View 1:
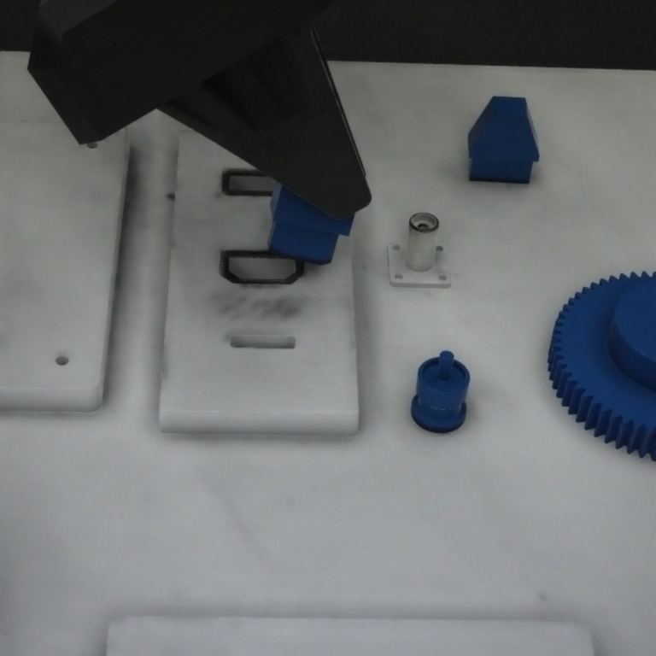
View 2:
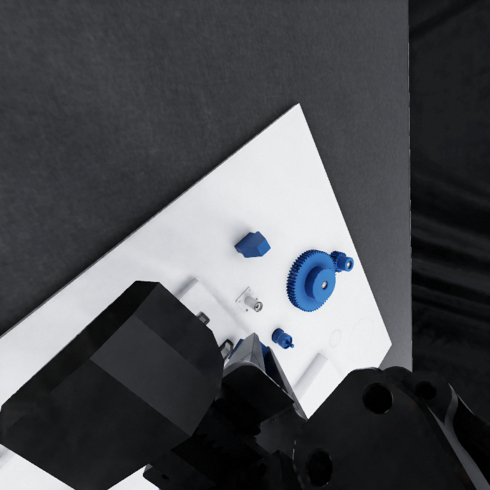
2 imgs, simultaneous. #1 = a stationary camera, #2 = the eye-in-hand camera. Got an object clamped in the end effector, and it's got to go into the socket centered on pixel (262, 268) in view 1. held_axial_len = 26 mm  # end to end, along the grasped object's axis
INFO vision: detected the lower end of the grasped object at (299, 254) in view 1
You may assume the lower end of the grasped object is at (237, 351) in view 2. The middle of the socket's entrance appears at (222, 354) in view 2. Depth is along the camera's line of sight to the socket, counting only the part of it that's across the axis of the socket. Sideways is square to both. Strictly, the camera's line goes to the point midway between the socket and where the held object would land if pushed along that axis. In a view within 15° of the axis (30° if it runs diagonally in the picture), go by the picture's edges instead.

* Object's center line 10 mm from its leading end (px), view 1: (308, 221)
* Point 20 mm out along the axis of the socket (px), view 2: (235, 369)
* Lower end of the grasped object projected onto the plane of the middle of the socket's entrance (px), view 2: (232, 346)
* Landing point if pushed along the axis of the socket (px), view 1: (298, 276)
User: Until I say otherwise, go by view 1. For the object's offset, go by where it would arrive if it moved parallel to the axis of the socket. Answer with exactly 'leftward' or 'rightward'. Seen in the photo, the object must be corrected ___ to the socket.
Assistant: leftward
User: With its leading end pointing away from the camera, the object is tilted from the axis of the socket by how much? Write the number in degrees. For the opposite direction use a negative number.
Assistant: -19
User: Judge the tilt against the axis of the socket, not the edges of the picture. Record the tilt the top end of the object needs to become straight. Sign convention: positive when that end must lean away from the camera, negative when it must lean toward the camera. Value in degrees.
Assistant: -19°
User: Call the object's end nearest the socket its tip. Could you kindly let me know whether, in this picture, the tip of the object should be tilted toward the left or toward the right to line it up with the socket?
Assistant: The tip should be tilted toward the right.
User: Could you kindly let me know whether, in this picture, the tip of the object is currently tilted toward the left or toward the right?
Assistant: The tip is tilted toward the left.
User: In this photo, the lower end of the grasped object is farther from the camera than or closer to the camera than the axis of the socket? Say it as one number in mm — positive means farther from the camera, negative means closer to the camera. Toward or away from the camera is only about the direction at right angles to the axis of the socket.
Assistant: -2.8
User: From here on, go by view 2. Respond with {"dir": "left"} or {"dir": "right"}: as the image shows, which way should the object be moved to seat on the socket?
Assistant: {"dir": "left"}
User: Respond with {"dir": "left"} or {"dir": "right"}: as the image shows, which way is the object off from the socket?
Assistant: {"dir": "right"}
